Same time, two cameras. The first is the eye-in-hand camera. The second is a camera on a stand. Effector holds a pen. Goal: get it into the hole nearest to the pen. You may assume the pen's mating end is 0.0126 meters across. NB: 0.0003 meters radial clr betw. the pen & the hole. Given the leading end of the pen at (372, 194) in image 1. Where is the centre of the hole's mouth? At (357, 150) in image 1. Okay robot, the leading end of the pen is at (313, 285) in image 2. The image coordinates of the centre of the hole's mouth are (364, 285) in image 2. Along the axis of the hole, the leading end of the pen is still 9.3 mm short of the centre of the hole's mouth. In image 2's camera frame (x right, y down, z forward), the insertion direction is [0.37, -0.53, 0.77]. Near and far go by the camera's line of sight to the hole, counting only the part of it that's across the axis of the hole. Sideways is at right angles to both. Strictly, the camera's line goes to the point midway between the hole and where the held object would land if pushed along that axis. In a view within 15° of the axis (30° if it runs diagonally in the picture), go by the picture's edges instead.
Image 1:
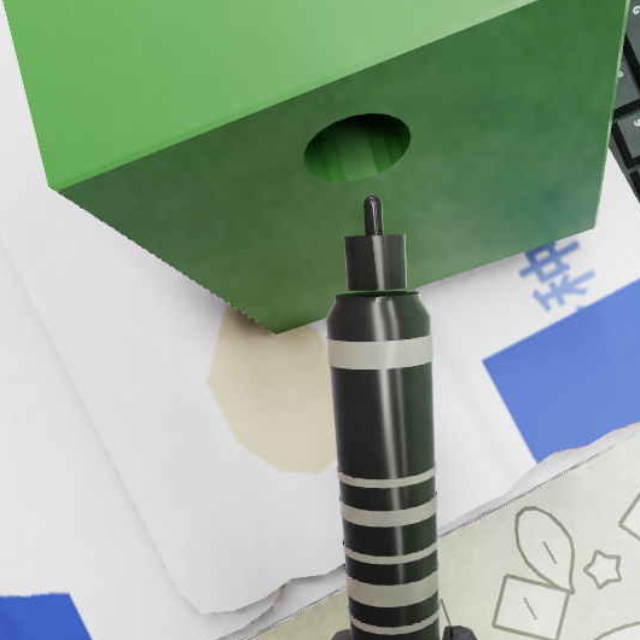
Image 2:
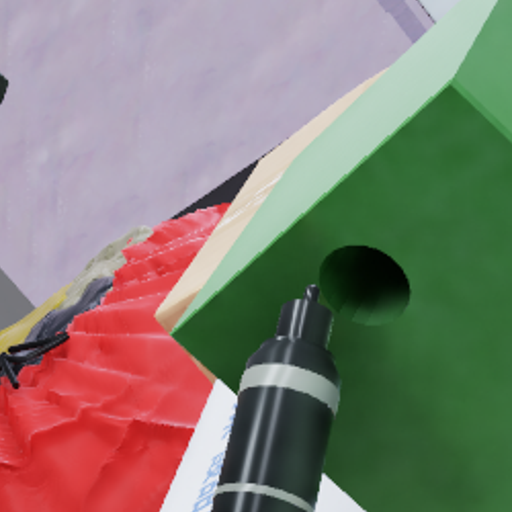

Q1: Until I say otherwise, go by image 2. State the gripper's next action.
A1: Tilt the pen's rear end 15° to the left and 22° nearer to the camera, pivoting on its leading end. Shift the pen 6 mm to the right and 3 mm further from the camera. Then push it straight in.
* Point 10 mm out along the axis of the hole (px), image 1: (378, 228)
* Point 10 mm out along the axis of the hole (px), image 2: (342, 325)
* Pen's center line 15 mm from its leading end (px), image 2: (291, 386)
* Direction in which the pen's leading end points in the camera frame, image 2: [0.22, -0.85, 0.47]
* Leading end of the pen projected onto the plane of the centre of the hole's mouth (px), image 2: (335, 249)
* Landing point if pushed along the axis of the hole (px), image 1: (351, 116)
